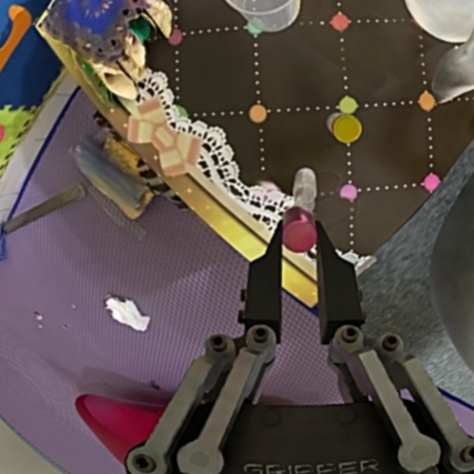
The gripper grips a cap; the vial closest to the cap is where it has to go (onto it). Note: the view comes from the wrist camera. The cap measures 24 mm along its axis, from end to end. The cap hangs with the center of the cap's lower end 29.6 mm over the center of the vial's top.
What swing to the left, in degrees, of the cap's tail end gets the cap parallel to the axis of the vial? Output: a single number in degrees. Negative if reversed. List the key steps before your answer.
Leading end at (297, 221)
20 mm back along its center line: (299, 234)
If it were straight, that would be at (296, 235)
The difference has a component of 3.1 px to the right
At about 2.17 px/mm, that's 3.1 / 2.17 = 1.4 mm
Its tail end leans asin(1.4 / 20) = 4° that way, so its leading end points to the left
Final answer: +4

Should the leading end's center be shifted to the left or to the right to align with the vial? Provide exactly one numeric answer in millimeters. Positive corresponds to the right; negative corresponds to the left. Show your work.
Leading end at (297, 221), vial at (304, 204)
Gap along the axis ≈ 29.6 mm
Pushed straight on, it lands at (298, 204)
Its miss has a component of 5.5 px to the left
Scale that way ≈ 1.65 px/mm
Offset = 5.5 / 1.65 = 3.3 mm
Final answer: +3.3

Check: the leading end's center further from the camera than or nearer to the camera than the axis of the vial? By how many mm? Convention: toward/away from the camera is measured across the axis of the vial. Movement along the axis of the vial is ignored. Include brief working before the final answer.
Leading end at (297, 221), vial at (304, 204)
Gap along the axis ≈ 29.6 mm
Pushed straight on, it lands at (298, 204)
Its miss has a component of 1.0 px further from the camera
Scale that way ≈ 1.56 px/mm
Offset = 1.0 / 1.56 = 0.6 mm
Final answer: Further, 0.6 mm

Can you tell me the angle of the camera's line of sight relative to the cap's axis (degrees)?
19 degrees

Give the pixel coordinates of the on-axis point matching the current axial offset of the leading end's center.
(303, 220)
